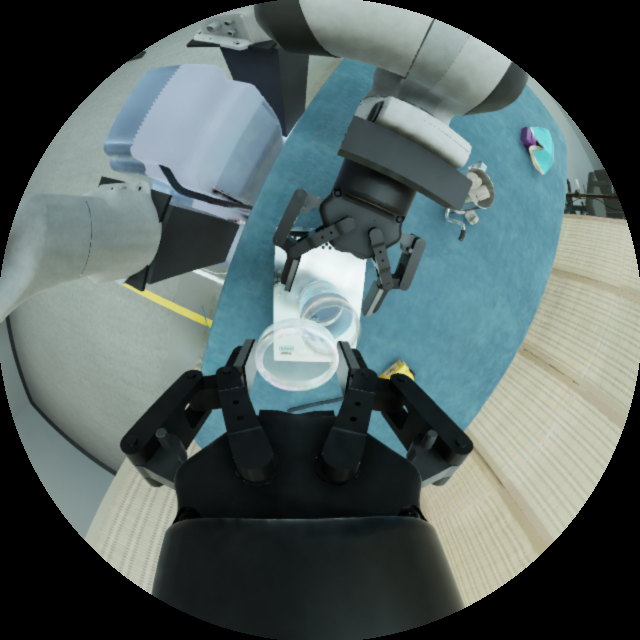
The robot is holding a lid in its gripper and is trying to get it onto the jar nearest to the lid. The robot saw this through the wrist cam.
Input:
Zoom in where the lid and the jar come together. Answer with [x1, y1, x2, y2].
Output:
[230, 260, 430, 460]
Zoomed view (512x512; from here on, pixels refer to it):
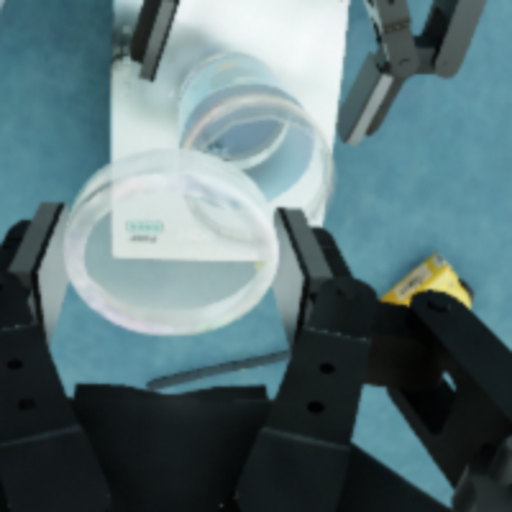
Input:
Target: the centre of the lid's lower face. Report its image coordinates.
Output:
(170, 238)
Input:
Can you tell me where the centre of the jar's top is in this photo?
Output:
(262, 187)
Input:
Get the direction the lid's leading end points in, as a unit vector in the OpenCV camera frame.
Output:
[-0.07, -0.49, 0.87]
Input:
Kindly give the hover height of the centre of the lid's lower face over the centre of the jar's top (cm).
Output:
3.8
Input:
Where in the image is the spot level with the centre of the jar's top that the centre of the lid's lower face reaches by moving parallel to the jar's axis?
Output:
(171, 185)
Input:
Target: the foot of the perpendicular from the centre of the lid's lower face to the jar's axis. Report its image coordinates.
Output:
(281, 240)
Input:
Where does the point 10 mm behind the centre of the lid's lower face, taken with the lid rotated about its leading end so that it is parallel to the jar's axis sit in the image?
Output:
(170, 256)
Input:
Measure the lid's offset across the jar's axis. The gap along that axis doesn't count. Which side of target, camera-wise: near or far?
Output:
Near.
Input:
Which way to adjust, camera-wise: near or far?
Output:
Far.
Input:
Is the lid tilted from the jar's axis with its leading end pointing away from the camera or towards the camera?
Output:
Towards
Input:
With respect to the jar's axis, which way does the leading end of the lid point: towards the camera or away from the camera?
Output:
Towards
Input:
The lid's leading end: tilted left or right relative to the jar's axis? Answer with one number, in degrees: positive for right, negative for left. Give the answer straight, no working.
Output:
3
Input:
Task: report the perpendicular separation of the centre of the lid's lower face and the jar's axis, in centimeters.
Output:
3.0
